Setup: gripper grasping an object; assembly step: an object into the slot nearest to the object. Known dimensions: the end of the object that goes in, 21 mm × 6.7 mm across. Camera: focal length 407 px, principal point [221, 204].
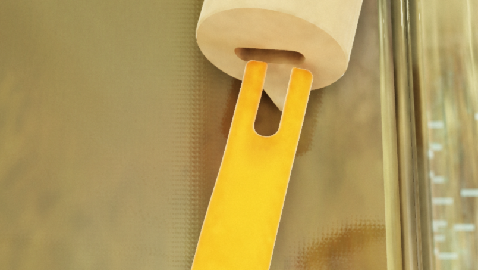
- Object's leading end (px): [280, 67]
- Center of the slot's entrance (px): [269, 56]
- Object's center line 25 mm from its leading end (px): [262, 139]
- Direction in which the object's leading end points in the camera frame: [0.24, -0.93, 0.28]
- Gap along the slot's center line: 2.7 mm
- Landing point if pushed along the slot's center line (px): [282, 59]
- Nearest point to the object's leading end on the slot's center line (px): [267, 64]
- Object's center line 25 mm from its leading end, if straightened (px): [261, 144]
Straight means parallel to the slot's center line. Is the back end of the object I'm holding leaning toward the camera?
Yes.
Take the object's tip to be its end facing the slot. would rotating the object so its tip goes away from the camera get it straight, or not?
no
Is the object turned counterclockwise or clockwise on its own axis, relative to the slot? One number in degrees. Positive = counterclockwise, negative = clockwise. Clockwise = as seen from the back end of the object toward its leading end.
-13.6
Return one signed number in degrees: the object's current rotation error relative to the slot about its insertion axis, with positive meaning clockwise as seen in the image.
13.6
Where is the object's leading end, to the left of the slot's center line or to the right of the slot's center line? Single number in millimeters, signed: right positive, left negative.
+4.1
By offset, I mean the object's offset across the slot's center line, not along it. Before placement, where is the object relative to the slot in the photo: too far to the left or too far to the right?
It's too far to the right.
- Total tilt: 9.5°
